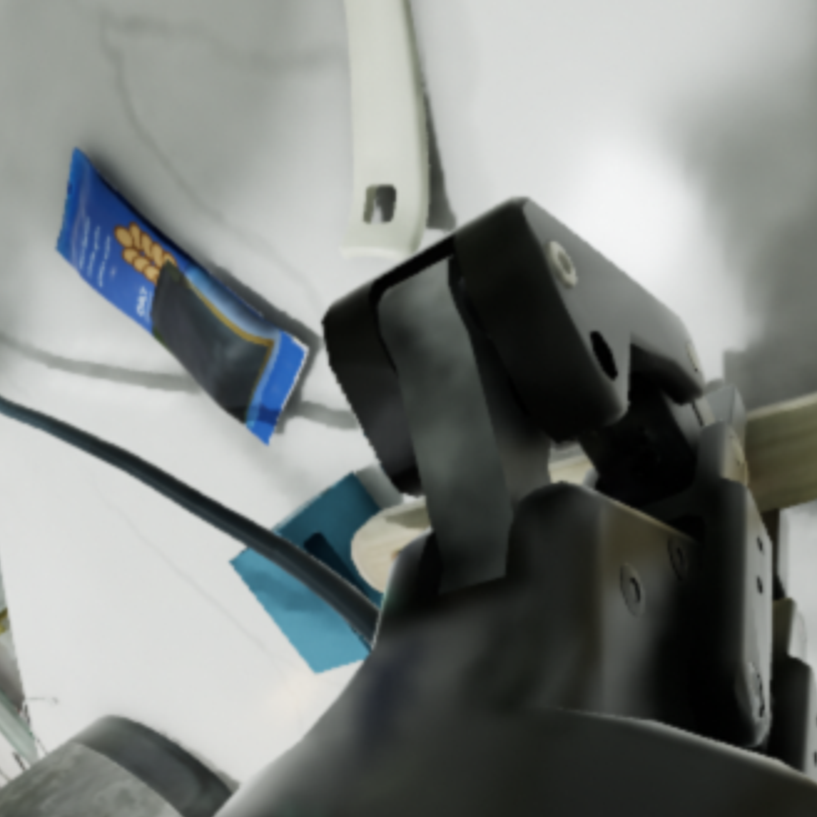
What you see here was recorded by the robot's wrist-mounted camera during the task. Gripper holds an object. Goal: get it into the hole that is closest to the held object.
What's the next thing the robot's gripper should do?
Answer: Swing the object's tail end 10° toward the top of the picture and 5° toward the viewer, pivoting on its leading end. Turn it 2° anticlockwise, as seen from its tail end. Move the object 1 mm toward the top of the picture. Then push it straight in.
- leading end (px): [362, 562]
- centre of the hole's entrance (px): [336, 572]
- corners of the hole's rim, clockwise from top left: [300, 544], [319, 529], [371, 598], [354, 615]
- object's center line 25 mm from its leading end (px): [422, 549]
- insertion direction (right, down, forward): [-0.59, 0.40, 0.71]
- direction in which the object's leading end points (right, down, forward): [-0.71, 0.25, 0.66]
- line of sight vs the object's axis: 45°
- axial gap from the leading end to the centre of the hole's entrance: 15 mm
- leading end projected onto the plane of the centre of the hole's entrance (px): [336, 574]
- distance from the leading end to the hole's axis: 1 mm
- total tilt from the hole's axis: 11°
